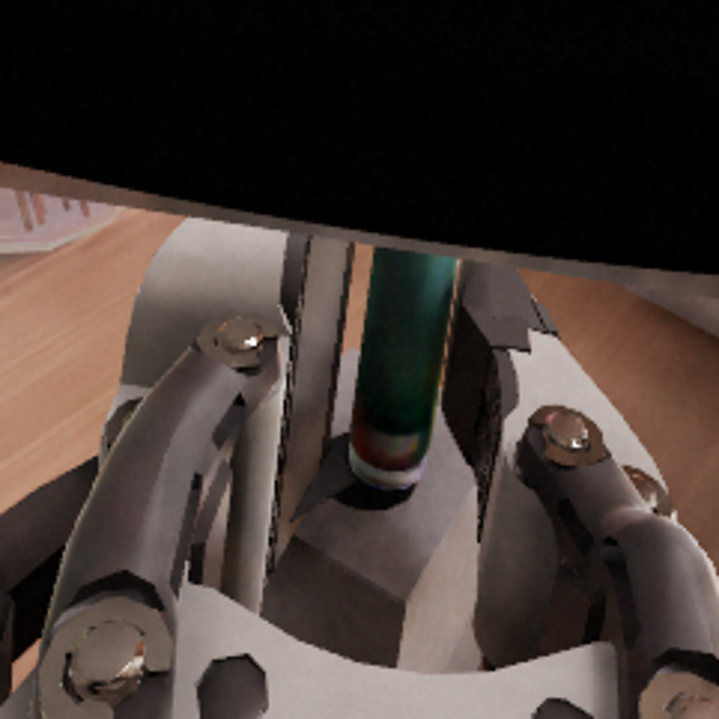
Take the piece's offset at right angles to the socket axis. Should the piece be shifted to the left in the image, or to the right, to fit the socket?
It should be shifted to the left.
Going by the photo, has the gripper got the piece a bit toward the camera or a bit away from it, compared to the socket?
A bit away from the camera, 2.0 mm.
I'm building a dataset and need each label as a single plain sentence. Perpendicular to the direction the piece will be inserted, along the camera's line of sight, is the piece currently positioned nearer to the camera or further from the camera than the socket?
It is positioned further from the camera.
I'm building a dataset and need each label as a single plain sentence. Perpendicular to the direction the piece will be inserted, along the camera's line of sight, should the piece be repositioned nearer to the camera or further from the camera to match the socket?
It should be repositioned nearer to the camera.
